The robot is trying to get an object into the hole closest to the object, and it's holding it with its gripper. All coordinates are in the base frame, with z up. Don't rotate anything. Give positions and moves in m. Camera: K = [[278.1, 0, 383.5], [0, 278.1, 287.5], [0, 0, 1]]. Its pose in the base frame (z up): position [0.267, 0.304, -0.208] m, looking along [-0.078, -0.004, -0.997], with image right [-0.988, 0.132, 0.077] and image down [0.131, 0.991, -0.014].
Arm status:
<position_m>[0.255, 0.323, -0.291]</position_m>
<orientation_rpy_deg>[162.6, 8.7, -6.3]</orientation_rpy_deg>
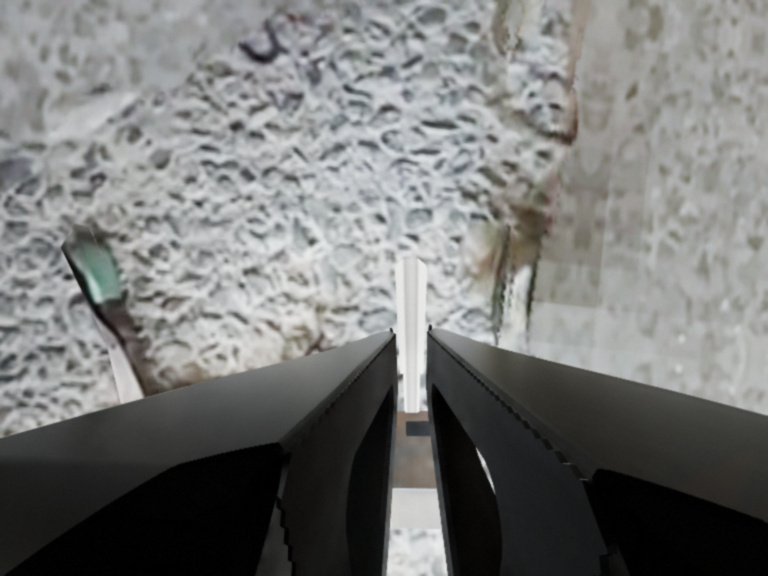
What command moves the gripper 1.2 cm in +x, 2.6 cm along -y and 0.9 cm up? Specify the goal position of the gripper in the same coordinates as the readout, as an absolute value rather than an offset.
[0.267, 0.297, -0.282]
